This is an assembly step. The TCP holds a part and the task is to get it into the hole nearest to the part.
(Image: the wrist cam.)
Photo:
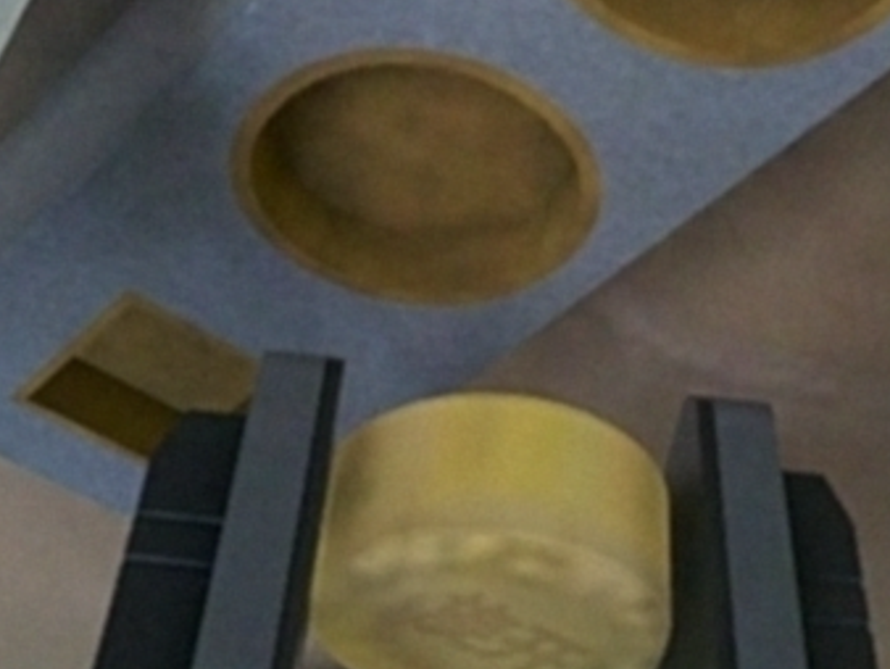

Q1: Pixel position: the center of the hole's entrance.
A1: (416, 185)

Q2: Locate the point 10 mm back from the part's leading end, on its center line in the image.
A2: (486, 591)

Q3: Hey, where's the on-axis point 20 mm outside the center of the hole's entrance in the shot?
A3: (389, 337)

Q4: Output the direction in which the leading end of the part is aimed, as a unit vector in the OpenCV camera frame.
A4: [0.02, -0.69, 0.72]

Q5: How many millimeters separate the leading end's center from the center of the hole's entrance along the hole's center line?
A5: 35 mm

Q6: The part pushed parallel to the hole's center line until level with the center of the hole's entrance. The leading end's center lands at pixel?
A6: (527, 198)

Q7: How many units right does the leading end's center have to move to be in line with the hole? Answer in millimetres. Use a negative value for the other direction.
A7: -11

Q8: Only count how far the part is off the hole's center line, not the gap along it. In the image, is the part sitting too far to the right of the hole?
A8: Yes

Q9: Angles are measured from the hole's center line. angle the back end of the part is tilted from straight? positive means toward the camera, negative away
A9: -2°

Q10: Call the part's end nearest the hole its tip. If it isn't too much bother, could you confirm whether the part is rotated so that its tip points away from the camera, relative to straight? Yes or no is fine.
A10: No
